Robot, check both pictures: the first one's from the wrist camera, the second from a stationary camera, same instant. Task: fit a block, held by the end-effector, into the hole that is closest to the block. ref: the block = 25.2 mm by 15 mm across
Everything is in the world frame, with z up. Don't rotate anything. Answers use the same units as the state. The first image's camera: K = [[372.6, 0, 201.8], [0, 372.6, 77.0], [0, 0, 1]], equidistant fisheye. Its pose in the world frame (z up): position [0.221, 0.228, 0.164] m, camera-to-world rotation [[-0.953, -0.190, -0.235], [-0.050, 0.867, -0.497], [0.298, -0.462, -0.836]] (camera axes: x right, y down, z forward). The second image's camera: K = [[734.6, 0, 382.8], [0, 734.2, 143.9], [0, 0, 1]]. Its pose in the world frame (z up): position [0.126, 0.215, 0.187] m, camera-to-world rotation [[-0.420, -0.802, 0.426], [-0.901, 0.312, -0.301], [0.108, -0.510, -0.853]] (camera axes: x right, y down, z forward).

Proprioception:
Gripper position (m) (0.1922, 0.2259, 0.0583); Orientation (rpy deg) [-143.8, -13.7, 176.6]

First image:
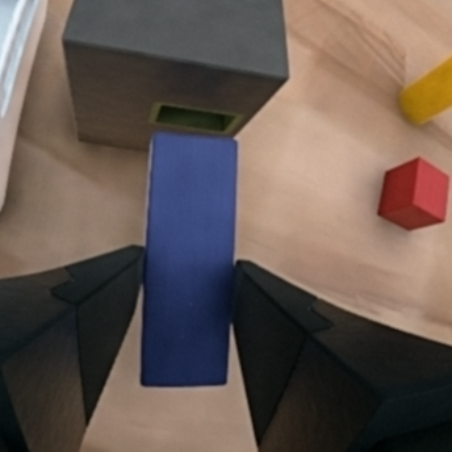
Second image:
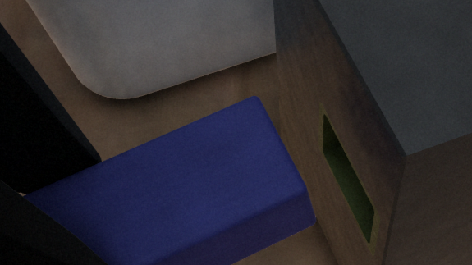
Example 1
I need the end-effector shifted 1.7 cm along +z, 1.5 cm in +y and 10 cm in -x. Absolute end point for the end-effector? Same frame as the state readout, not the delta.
(0.0922, 0.2409, 0.0753)
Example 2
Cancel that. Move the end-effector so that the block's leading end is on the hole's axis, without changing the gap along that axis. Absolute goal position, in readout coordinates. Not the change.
(0.1890, 0.2259, 0.0466)
